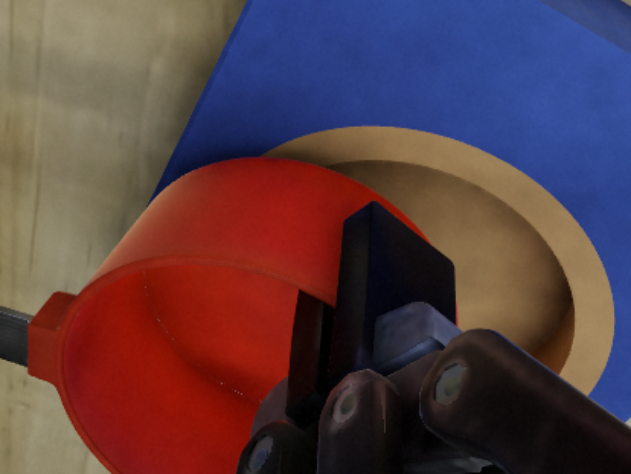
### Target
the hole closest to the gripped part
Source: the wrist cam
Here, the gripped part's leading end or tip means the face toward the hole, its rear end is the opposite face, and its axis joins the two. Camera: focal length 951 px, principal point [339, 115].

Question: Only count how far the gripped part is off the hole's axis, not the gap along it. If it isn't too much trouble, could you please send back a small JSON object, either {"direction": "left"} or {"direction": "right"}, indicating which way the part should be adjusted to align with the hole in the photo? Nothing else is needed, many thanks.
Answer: {"direction": "right"}
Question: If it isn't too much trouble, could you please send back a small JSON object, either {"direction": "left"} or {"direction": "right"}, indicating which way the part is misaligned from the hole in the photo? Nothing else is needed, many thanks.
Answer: {"direction": "left"}
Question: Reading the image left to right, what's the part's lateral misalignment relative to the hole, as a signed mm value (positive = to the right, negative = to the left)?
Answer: -21.5 mm
